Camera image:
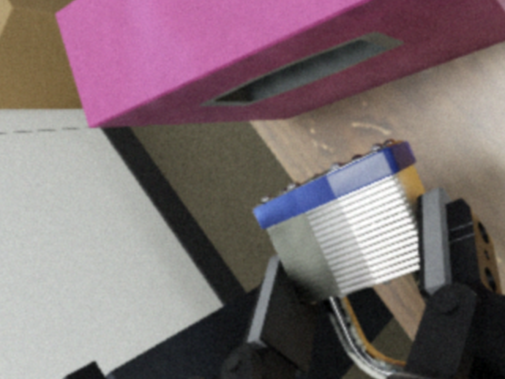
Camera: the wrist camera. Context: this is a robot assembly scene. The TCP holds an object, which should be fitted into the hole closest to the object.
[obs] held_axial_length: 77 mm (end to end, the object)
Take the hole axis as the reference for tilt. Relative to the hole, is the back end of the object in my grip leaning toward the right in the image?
Yes
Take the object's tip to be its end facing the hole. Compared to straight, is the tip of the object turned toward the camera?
No
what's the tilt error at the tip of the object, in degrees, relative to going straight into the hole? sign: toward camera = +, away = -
-1.6°
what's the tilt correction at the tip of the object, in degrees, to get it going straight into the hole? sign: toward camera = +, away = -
+1.6°
